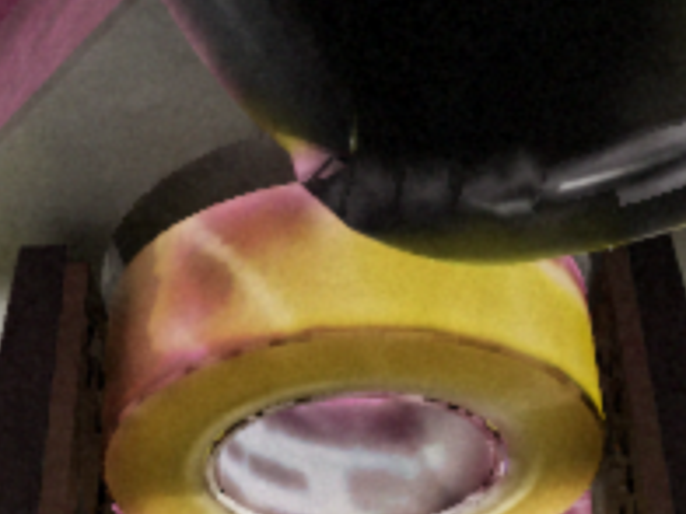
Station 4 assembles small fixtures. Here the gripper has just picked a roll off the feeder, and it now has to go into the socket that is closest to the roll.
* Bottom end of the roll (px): (350, 320)
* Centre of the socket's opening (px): (348, 292)
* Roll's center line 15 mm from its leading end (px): (355, 461)
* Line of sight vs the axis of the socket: 51 degrees
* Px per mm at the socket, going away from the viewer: 6.4
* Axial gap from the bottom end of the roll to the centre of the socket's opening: 5.3 mm
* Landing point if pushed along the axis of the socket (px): (348, 277)
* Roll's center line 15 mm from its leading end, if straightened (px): (355, 453)
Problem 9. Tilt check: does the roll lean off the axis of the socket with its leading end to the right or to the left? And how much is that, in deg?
0 degrees
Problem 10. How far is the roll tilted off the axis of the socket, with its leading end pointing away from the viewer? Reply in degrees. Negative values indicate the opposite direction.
-5
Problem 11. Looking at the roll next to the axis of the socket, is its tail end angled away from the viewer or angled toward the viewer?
Away
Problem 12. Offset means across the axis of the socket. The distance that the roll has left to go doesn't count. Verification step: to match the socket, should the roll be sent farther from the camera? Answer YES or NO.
YES
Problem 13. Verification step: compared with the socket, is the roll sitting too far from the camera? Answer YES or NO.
NO
